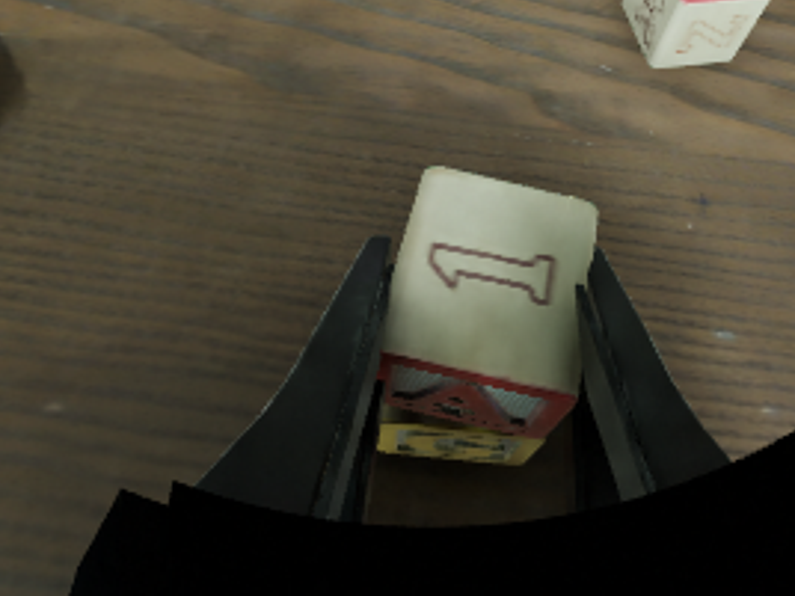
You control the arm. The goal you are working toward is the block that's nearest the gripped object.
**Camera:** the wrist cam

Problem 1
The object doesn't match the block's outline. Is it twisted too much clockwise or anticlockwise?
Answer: clockwise
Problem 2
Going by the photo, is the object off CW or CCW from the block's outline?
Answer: It's off 7° CW.
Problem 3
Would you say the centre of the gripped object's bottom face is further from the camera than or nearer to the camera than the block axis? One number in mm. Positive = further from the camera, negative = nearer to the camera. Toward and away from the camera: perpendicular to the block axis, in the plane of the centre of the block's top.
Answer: 1
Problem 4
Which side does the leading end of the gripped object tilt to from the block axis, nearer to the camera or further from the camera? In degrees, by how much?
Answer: Nearer, 1°
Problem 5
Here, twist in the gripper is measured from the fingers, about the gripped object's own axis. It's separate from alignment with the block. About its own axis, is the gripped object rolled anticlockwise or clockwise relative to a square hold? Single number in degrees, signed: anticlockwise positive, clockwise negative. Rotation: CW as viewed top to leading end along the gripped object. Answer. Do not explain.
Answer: -10
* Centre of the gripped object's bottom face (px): (474, 332)
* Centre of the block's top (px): (471, 339)
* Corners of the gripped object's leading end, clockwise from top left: (419, 239), (561, 272), (539, 441), (373, 402)
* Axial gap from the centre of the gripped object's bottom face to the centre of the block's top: 2 mm
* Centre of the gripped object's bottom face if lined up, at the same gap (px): (472, 335)
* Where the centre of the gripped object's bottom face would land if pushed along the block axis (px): (473, 335)
